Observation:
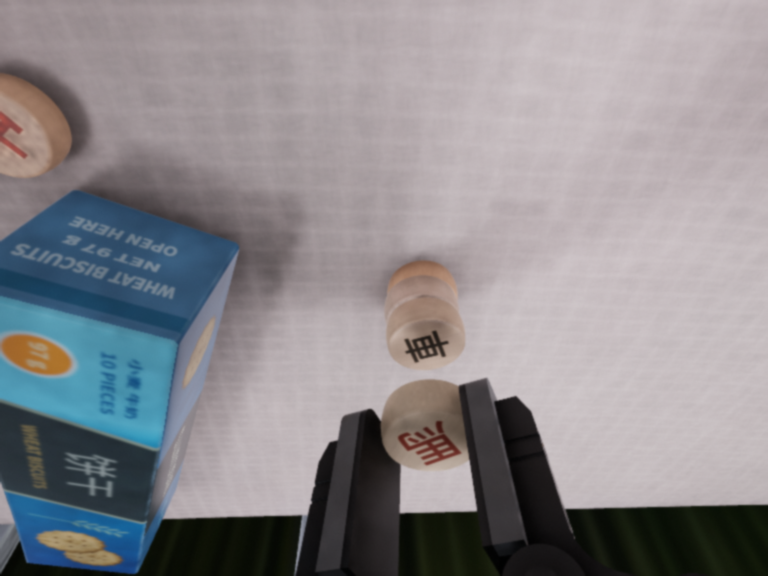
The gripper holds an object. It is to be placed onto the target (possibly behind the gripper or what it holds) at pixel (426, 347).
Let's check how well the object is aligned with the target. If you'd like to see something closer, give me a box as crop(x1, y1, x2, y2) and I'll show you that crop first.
crop(330, 270, 570, 510)
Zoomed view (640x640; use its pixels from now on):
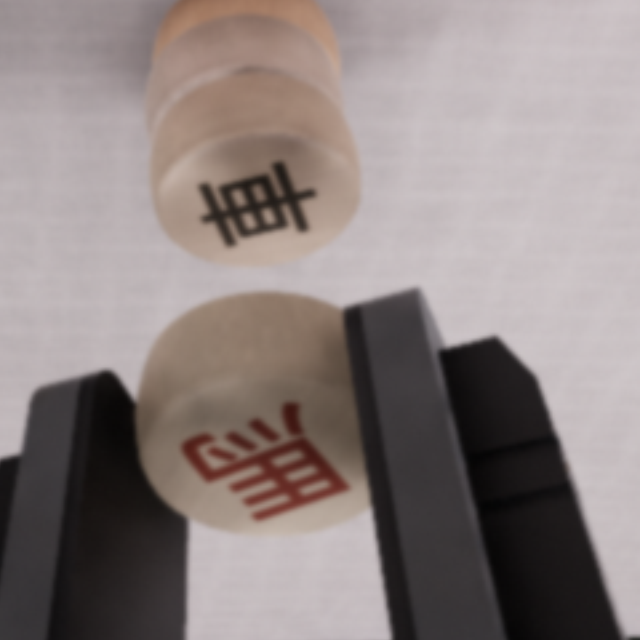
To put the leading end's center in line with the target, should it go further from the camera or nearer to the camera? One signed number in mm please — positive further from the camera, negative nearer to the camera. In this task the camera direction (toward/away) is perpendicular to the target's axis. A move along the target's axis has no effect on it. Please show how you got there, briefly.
Leading end at [265, 373], target at [258, 206]
Gap along the axis ≈ 23.7 mm
Pushed straight on, it lands at [243, 194]
Its miss has a component of 12.8 px nearer to the camera
Scale that way ≈ 5.7 px/mm
Offset = 12.8 / 5.7 = 2.2 mm
Final answer: 2.2
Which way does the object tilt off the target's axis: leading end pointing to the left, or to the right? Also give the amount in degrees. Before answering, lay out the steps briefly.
Leading end at [265, 373]
10 mm back along its center line: [270, 459]
If it were straight, that would be at [276, 467]
The difference has a component of 5.6 px to the left
At about 10.82 px/mm, that's 5.6 / 10.82 = 0.5 mm
Its rear end leans asin(0.5 / 10) = 3° that way, so its leading end points to the right
Final answer: right, 3°
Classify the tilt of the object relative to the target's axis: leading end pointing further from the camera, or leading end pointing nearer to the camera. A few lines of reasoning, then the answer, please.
Leading end at [265, 373]
10 mm back along its center line: [270, 459]
If it were straight, that would be at [276, 467]
The difference has a component of 7.4 px nearer to the camera
At about 5.5 px/mm, that's 7.4 / 5.5 = 1.3 mm
Its rear end leans asin(1.3 / 10) = 7° that way, so its leading end points further from the camera
Final answer: further
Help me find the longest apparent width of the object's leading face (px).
246 px
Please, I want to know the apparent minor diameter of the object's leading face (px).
165 px
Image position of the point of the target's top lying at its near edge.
[249, 132]
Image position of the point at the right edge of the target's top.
[363, 193]
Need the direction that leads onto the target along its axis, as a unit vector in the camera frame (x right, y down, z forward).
[-0.02, -0.65, 0.76]
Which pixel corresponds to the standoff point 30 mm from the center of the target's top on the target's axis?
[289, 441]
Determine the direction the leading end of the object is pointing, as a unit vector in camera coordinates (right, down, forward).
[0.05, -0.55, 0.83]
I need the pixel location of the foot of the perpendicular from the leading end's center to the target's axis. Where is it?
[281, 384]
